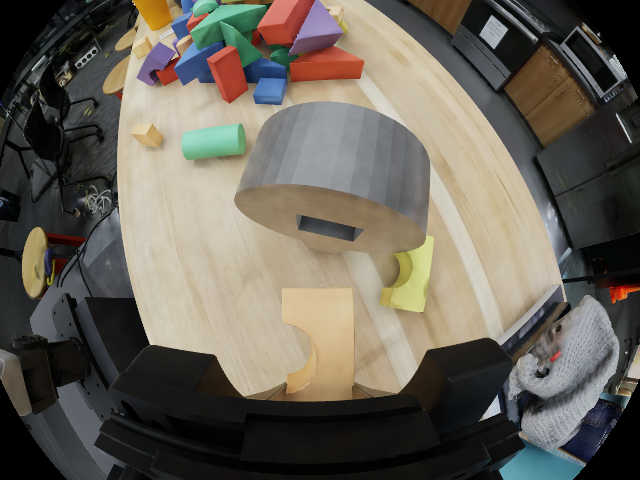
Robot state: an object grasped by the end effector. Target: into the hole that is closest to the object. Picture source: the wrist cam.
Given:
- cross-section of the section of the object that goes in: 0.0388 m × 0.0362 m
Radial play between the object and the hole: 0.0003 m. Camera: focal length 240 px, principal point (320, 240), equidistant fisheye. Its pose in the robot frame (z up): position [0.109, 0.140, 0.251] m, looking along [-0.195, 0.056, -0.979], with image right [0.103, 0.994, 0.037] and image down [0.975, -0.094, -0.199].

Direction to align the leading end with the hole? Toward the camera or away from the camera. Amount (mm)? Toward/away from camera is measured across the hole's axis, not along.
Hard to tell from this view: probably between 8.0 mm toward and 3.0 mm away. A closer look or another angle would help.
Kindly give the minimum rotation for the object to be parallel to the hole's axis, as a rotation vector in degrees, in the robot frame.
[0, 1, -13]
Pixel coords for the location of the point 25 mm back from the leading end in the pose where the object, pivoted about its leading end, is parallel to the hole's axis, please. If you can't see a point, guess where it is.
(306, 328)
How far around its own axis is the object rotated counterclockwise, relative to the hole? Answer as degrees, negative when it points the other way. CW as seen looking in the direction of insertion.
-4
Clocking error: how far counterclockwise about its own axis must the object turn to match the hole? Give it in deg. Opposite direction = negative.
+4
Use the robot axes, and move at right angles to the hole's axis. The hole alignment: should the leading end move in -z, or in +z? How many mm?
Can't tell exactly from this view: probably between 3.0 mm -z and 8.0 mm +z. I'd look again from closer, or from another side.
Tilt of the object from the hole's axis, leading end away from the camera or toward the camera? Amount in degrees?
away, 1°
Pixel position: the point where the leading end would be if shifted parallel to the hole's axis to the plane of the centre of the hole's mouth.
(328, 229)
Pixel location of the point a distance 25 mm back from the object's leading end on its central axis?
(315, 329)
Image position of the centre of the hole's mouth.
(327, 229)
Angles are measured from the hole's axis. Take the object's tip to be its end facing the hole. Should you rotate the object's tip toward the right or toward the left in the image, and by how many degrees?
Toward the right, 13°
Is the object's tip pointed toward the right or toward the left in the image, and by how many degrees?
Toward the left, 13°
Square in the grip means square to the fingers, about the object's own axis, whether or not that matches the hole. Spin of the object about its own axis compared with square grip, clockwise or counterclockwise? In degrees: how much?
clockwise, 6°
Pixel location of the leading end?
(315, 288)
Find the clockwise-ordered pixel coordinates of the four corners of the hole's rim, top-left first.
(295, 213), (364, 229), (353, 242), (298, 229)
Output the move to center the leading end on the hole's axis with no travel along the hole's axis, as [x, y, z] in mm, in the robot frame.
[-0.1, -0.3, -0.4]
